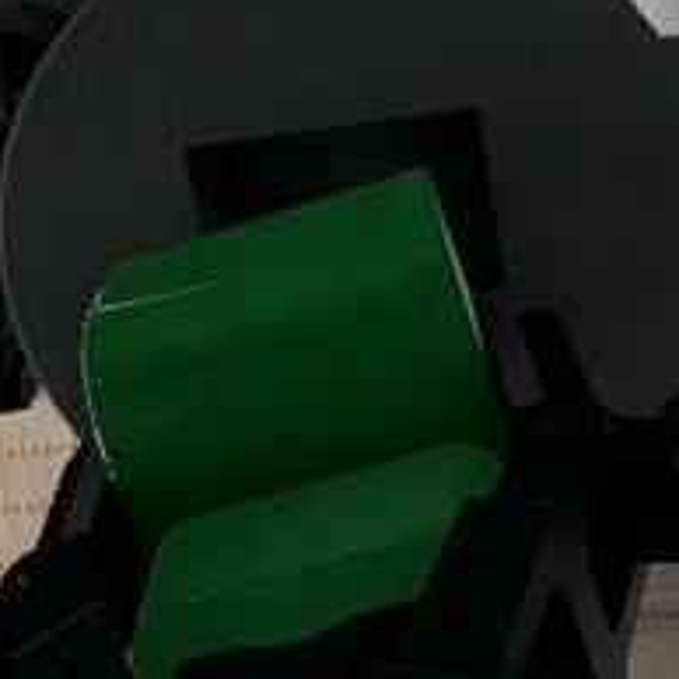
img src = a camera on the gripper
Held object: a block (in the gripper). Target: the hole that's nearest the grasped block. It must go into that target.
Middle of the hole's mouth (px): (352, 265)
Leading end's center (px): (320, 366)
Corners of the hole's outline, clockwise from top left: (181, 147), (478, 106), (520, 383), (238, 409)
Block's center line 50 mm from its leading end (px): (308, 523)
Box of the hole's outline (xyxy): [181, 106, 520, 409]
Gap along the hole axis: 33.7 mm
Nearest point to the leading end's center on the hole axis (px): (337, 343)
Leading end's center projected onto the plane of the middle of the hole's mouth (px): (337, 286)

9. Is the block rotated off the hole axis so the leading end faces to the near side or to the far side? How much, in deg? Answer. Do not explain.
Far side, 5 degrees

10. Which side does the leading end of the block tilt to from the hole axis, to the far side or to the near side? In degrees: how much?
Far side, 5 degrees

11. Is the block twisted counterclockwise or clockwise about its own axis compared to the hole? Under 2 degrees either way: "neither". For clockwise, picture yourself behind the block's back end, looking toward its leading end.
Counterclockwise

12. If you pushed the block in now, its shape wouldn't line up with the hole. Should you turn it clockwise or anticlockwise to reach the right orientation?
Turn it clockwise.

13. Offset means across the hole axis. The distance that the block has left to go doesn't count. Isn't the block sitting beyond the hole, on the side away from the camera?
Yes

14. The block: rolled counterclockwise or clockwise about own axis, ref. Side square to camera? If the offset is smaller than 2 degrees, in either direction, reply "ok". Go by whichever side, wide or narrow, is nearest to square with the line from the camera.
Counterclockwise
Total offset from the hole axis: 6.1 mm
